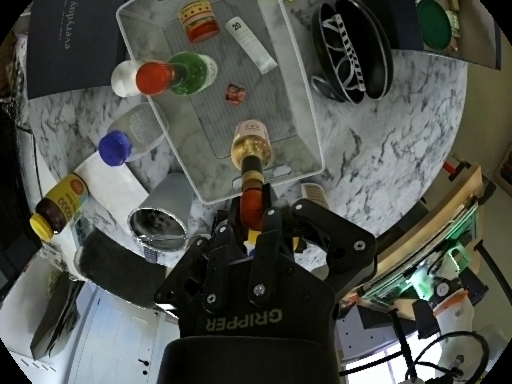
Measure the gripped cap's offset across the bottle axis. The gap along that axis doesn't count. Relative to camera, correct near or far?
Near
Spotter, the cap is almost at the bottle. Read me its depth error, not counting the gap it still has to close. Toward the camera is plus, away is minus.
-2.9 mm
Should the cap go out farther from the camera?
No
